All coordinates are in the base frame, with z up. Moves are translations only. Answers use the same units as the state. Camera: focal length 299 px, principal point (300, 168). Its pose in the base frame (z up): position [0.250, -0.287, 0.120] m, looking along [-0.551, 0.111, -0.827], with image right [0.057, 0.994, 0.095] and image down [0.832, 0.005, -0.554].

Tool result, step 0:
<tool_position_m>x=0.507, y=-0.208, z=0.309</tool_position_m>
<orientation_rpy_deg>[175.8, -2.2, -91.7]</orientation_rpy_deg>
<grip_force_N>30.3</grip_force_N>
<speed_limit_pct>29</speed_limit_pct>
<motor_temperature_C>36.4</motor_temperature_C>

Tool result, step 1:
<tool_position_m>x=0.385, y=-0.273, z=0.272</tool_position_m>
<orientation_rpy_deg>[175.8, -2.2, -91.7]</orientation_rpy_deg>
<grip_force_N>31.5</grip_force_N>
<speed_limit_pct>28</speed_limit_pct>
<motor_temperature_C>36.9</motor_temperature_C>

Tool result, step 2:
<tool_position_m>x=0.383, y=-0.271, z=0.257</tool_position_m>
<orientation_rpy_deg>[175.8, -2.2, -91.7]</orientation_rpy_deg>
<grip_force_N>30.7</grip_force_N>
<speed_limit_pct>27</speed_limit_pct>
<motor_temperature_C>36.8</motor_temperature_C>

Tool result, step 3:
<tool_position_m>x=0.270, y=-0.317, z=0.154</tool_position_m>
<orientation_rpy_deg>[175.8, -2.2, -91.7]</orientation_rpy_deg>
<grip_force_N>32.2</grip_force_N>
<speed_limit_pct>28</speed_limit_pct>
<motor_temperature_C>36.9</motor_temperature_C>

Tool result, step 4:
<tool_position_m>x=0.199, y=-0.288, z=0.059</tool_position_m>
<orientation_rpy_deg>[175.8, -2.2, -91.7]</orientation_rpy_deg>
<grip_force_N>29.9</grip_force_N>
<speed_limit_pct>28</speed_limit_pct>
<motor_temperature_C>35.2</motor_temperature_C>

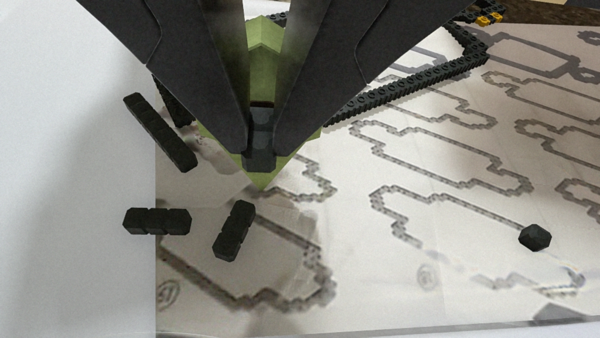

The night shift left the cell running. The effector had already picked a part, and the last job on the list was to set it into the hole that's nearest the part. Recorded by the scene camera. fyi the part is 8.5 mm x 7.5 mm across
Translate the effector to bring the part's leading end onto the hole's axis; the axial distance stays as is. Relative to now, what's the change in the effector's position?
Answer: x=0.000, y=0.000, z=-0.007
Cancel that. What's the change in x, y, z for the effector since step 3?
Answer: x=-0.071, y=0.029, z=-0.095
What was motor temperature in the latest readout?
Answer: 35.2 C
